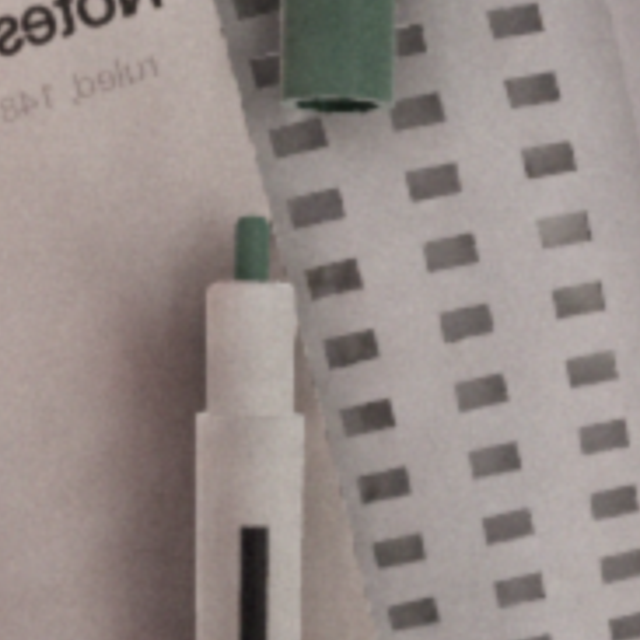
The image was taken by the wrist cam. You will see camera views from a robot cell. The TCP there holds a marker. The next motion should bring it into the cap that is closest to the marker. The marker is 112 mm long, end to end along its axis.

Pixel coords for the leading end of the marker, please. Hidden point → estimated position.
(252, 213)
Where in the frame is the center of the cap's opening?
(337, 105)
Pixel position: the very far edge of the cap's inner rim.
(335, 111)
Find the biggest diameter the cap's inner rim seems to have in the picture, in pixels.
86 px
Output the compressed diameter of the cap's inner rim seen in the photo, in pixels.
13 px
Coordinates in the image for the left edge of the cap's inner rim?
(294, 104)
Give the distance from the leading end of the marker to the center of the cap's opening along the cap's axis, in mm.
14.2 mm
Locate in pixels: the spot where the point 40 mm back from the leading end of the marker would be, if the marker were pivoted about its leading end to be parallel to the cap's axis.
(249, 554)
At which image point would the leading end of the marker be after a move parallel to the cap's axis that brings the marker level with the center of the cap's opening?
(254, 92)
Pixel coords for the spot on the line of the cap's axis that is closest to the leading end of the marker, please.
(335, 219)
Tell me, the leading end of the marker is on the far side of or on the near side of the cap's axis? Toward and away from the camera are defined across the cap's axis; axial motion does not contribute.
near side
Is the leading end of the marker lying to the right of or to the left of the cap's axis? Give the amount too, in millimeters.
left, 9.6 mm
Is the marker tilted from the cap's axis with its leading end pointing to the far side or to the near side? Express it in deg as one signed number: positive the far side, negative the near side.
3
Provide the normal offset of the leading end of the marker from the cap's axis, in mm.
12.9 mm
